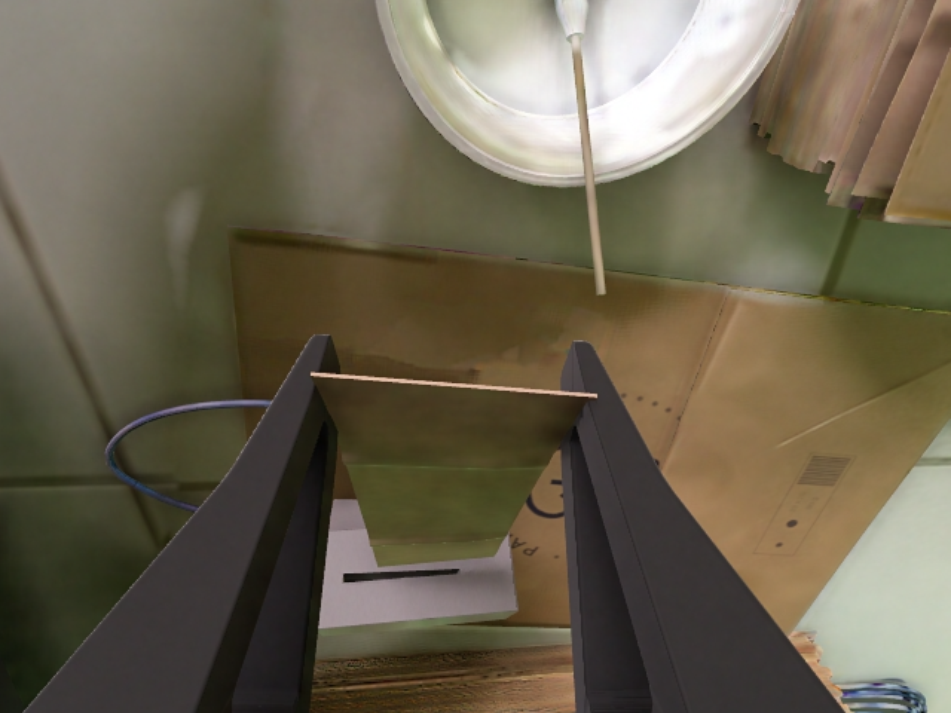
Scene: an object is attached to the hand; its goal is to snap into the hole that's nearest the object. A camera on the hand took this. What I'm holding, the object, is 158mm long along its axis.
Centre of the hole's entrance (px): [402, 573]
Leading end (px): [436, 561]
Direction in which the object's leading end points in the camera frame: [-0.07, 0.48, 0.88]

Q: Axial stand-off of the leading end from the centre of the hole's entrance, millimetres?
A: Hard to tell from nearly end-on: probably 0 to 25 mm. A look from the side would help.
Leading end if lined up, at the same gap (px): [403, 565]

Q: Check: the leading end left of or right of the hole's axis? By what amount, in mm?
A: 12.6 mm right

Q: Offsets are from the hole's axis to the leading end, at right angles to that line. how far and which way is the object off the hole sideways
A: 12.6 mm right

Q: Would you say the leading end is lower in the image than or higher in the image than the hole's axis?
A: Higher

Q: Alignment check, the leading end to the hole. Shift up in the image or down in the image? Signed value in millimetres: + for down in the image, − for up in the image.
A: +2.0

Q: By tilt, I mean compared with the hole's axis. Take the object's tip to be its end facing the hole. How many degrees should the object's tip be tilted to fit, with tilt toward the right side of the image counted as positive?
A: -4°

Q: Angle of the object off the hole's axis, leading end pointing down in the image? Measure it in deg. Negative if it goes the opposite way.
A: -1
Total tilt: 4°
